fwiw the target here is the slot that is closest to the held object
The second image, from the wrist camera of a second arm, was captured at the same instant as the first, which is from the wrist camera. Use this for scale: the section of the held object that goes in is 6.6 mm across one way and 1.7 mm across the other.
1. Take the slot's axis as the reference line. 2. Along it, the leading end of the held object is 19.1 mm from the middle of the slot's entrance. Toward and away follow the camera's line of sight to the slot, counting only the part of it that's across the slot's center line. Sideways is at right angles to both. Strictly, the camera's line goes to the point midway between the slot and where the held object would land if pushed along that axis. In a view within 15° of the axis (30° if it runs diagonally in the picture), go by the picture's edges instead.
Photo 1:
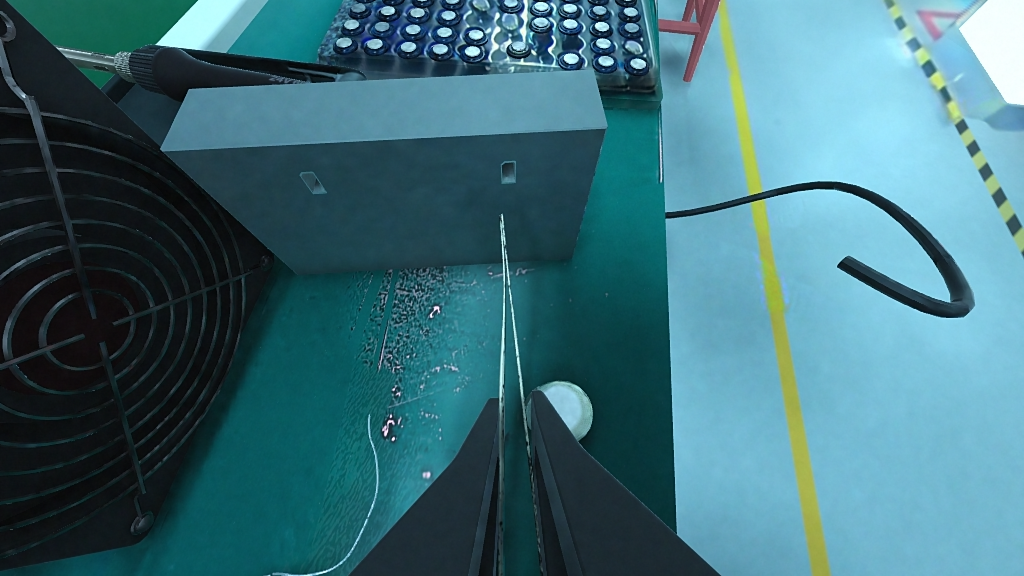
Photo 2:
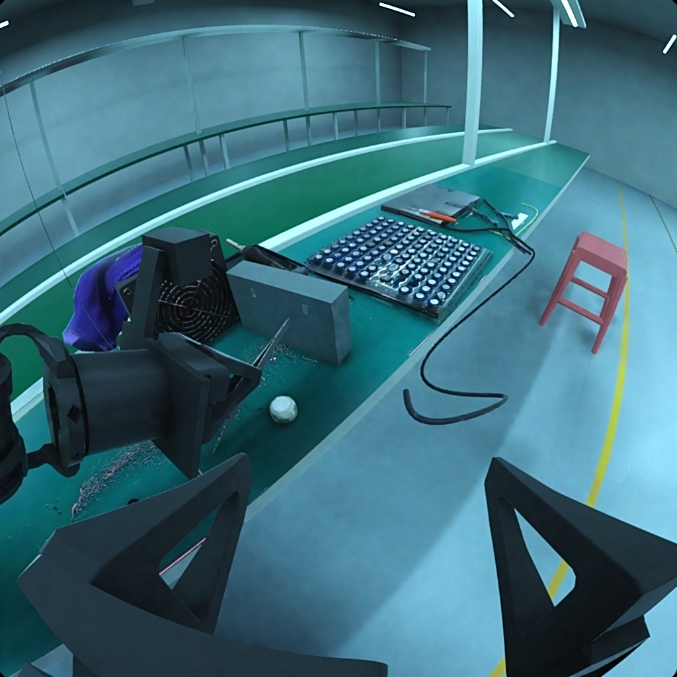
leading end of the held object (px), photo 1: (501, 217)
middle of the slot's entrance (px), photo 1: (508, 172)
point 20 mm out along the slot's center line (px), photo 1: (512, 219)
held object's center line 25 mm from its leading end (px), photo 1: (505, 293)
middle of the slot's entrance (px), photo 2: (304, 309)
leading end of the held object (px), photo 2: (289, 319)
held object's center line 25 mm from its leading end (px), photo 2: (274, 341)
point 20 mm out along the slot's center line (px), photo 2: (292, 321)
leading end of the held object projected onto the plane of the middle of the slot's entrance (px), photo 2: (301, 308)
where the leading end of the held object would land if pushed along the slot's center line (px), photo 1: (498, 172)
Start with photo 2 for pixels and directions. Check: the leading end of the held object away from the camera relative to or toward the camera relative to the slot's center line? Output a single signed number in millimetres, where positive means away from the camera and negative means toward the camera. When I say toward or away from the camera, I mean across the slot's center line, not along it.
2.0
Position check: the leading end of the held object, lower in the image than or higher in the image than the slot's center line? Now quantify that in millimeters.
2.8 mm higher
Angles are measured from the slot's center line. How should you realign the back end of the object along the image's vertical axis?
Tilt it up
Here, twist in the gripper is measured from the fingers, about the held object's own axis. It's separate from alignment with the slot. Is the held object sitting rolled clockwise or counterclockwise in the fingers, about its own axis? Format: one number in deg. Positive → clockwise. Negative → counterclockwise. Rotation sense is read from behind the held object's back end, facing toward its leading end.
-2
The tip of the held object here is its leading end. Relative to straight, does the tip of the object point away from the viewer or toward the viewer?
toward
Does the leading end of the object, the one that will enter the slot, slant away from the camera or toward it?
toward
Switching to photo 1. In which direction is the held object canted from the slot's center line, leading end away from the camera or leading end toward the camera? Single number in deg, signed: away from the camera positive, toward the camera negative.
-16
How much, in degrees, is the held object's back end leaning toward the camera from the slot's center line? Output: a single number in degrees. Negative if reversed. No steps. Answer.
-16
